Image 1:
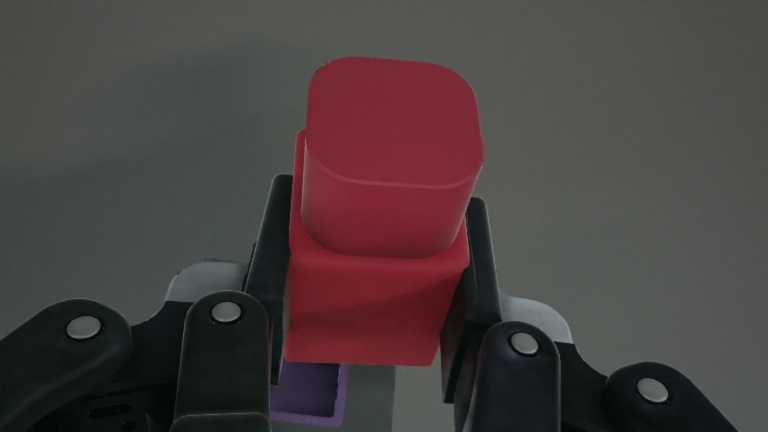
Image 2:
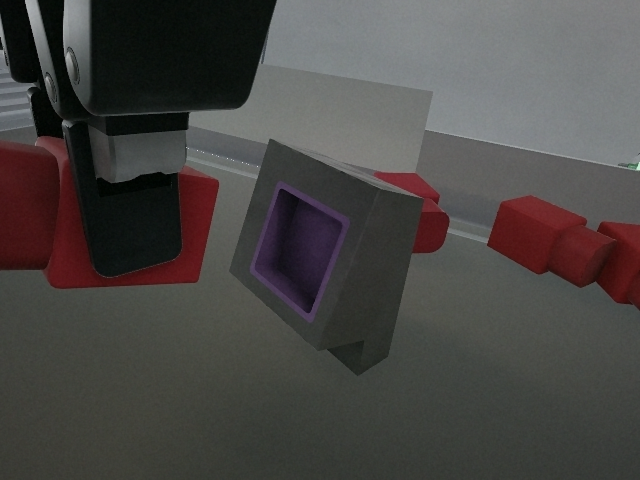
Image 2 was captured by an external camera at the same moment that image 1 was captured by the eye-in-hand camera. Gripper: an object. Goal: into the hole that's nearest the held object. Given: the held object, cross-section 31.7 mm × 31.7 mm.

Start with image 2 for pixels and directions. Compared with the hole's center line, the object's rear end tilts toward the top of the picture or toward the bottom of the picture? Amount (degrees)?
0°

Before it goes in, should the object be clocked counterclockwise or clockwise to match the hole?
clockwise

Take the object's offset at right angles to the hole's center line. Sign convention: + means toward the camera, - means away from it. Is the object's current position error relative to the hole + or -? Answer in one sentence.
The error is -.

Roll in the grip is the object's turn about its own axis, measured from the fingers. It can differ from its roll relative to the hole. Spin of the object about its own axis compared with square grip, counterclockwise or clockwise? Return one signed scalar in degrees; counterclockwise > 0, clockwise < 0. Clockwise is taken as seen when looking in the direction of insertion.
+5

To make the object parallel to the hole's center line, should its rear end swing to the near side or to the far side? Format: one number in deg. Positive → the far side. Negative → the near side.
-1
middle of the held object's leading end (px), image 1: (359, 299)
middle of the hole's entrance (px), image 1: (278, 349)
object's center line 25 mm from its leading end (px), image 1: (372, 234)
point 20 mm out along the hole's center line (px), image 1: (277, 311)
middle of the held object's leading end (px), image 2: (184, 217)
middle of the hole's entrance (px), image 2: (294, 248)
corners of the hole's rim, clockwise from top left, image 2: (280, 187), (343, 223), (309, 315), (253, 268)
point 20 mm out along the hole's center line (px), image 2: (247, 247)
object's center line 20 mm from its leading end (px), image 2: (117, 212)
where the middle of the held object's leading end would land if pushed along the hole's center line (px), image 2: (264, 224)
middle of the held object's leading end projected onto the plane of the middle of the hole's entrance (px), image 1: (348, 361)
